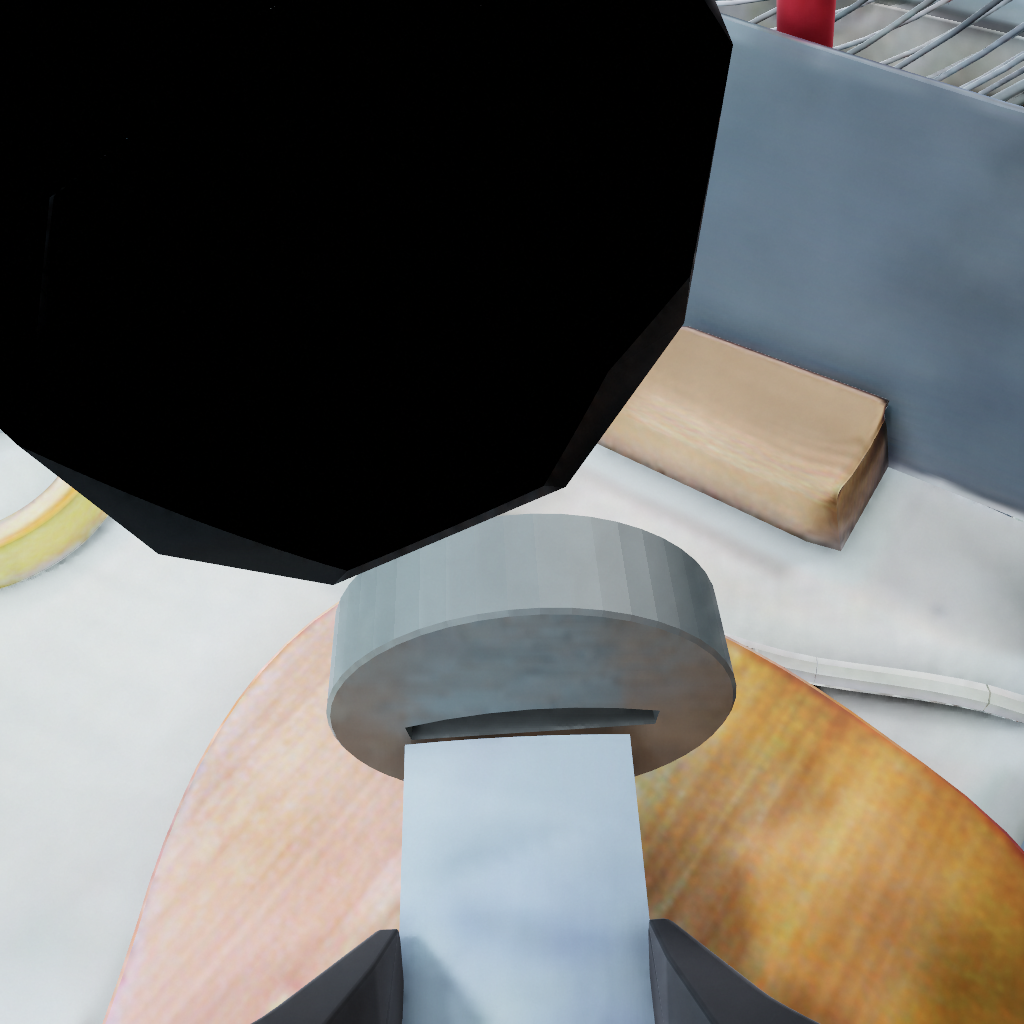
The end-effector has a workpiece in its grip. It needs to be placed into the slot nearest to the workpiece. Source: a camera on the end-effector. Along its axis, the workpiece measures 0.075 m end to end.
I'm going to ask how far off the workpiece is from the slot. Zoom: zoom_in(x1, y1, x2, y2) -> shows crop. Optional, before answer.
zoom_in(240, 544, 720, 1024)
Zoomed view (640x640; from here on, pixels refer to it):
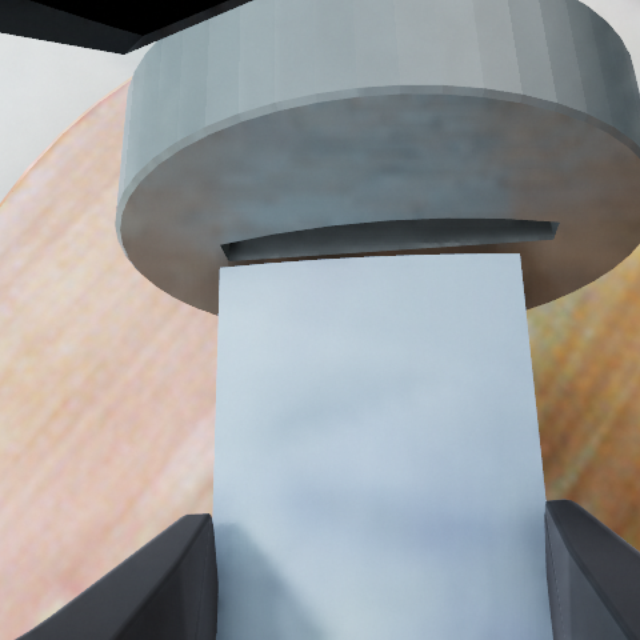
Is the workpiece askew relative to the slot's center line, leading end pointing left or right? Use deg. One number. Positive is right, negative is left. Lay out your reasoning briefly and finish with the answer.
Leading end at (369, 261)
30 mm back along its center line: (380, 554)
If it were straight, that would be at (385, 548)
The difference has a component of 5.4 px left
At about 9.99 px/mm, that's 5.4 / 9.99 = 0.5 mm
Its back end leans asin(0.5 / 30) = 1° that way, so its leading end points right
Answer: 1
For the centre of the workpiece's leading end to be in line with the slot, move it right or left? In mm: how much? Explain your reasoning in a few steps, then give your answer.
Leading end at (369, 261), slot at (389, 235)
Gap along the axis ≈ 1.5 mm
Pushed straight in, it lands at (368, 249)
Its miss has a component of 21.8 px left
Scale that way ≈ 8.73 px/mm
Offset = 21.8 / 8.73 = 2.5 mm
Answer: 2.5 mm right
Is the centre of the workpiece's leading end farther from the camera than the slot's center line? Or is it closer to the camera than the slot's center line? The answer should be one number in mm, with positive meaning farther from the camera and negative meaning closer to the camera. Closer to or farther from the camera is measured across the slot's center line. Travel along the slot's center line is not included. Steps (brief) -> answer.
Leading end at (369, 261), slot at (389, 235)
Gap along the axis ≈ 1.5 mm
Pushed straight in, it lands at (368, 249)
Its miss has a component of 12.1 px farther from the camera
Scale that way ≈ 3.78 px/mm
Offset = 12.1 / 3.78 = 3.2 mm
Answer: 3.2
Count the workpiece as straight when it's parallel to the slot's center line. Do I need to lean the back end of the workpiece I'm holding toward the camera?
Yes.
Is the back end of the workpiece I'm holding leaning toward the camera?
No.
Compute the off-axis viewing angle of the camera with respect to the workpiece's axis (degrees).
75
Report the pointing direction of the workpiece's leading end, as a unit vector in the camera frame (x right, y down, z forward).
[-0.03, -0.86, 0.50]
